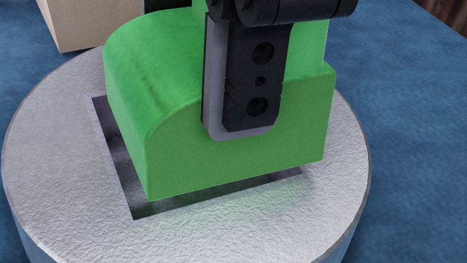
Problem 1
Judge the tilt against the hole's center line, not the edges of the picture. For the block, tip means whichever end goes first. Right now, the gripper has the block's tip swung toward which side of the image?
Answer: Right

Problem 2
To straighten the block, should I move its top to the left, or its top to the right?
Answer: Top to the right

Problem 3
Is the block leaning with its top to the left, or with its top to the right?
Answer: Top to the left

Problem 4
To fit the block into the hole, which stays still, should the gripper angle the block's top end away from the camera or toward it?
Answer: Angle the top end 9 degrees toward the camera.

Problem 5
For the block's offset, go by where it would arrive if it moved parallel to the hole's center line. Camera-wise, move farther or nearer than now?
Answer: Farther

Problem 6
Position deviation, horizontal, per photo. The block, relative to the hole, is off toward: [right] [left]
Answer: Right
